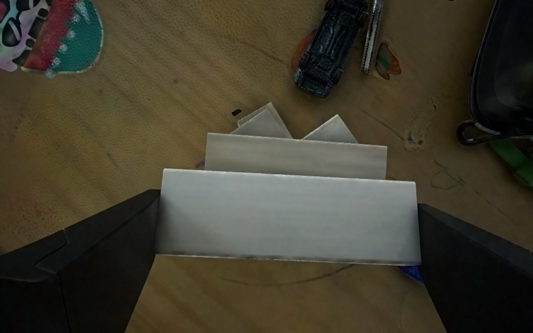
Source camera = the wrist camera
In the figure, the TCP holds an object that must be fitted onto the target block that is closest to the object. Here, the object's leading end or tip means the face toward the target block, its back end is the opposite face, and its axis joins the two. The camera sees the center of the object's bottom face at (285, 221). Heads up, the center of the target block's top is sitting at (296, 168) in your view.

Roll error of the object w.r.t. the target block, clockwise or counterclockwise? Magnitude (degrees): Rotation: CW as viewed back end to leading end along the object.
Counterclockwise, 1 deg
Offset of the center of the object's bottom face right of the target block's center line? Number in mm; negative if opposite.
-7.4
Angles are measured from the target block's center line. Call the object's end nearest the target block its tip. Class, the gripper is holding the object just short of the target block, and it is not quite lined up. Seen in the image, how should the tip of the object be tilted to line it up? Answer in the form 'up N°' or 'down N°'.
up 12°
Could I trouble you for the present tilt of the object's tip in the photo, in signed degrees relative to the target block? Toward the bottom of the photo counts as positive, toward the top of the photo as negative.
+12°
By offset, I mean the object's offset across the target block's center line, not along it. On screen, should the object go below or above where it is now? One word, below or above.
above
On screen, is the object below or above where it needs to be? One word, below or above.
below
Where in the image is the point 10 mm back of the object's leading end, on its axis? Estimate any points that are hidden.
(289, 217)
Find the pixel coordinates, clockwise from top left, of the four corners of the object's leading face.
(172, 179), (397, 190), (401, 265), (163, 255)
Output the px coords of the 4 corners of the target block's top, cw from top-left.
(206, 131), (388, 145), (385, 205), (201, 192)
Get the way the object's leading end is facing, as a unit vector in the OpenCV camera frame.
[-0.06, 0.27, 0.96]
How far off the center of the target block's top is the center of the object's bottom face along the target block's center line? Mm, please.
Hard to tell from nearly end-on: roughly 27 to 43 mm. A side view would help.
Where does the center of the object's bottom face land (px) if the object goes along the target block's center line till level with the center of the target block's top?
(278, 214)
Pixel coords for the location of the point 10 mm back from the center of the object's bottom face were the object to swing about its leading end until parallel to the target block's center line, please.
(288, 224)
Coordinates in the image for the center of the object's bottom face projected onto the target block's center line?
(307, 163)
